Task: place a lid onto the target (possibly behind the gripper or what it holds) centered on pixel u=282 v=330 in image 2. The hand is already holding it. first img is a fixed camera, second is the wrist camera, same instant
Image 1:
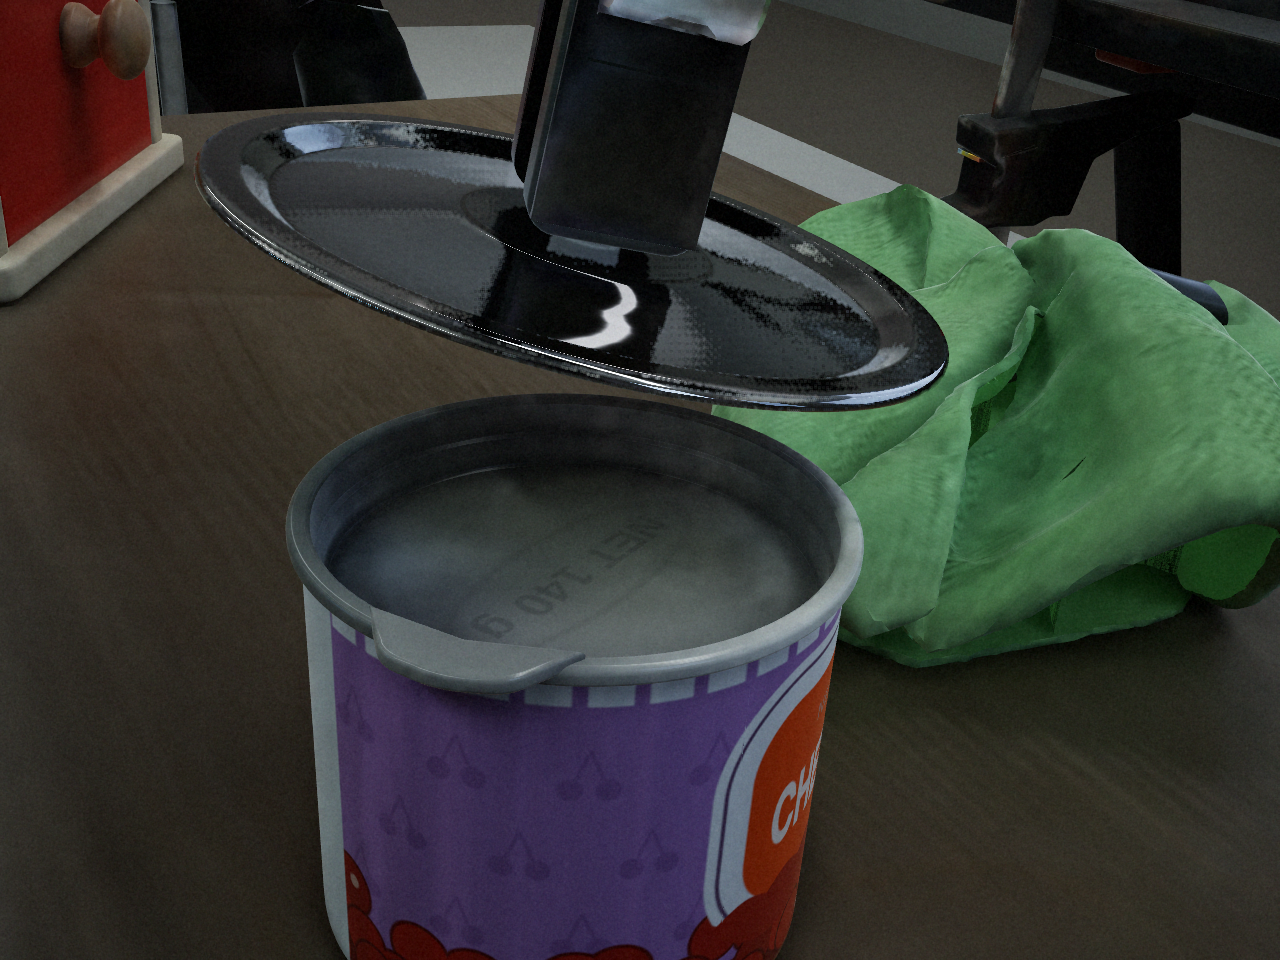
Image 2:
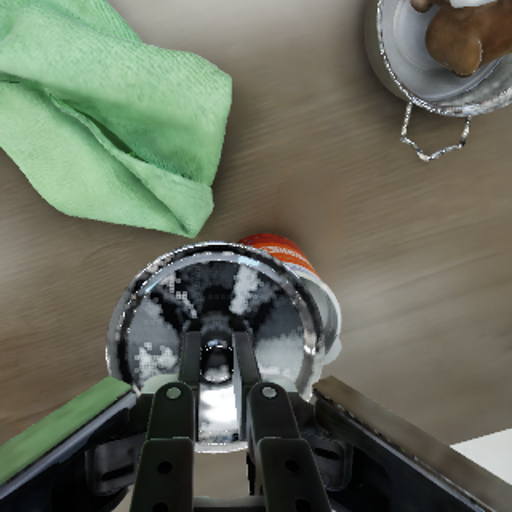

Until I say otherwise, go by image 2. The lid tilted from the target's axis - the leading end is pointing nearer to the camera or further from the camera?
further
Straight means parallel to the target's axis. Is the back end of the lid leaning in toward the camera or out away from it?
toward
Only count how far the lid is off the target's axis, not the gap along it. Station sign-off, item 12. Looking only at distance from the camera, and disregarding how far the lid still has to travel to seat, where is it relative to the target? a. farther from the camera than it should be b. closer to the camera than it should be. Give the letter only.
b
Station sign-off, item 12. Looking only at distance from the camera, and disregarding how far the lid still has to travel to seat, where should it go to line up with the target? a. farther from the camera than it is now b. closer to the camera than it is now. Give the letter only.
a
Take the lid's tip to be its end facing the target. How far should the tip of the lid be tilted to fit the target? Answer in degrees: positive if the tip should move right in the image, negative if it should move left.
+2°
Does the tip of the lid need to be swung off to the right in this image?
Yes.
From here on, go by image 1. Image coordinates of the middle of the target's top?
[570, 509]
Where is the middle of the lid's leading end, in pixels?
[583, 252]
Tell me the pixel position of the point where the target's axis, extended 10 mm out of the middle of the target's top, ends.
[573, 430]
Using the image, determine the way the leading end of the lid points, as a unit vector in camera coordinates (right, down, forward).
[-0.26, 0.88, 0.40]
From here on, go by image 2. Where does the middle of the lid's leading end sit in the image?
[216, 347]
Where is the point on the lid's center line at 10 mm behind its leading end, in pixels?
[217, 359]
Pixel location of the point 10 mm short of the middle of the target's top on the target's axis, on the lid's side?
[286, 343]
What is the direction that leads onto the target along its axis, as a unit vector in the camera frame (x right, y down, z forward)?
[-0.04, -0.29, 0.96]
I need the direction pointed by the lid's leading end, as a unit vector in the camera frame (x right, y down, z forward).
[-0.04, -0.08, 1.00]
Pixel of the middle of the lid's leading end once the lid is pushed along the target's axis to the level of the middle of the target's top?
[216, 321]
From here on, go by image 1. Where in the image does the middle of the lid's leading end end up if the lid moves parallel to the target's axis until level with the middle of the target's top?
[577, 388]
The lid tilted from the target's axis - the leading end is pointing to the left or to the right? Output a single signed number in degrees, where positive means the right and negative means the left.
-12
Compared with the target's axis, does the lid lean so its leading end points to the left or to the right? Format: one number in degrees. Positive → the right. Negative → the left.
-12
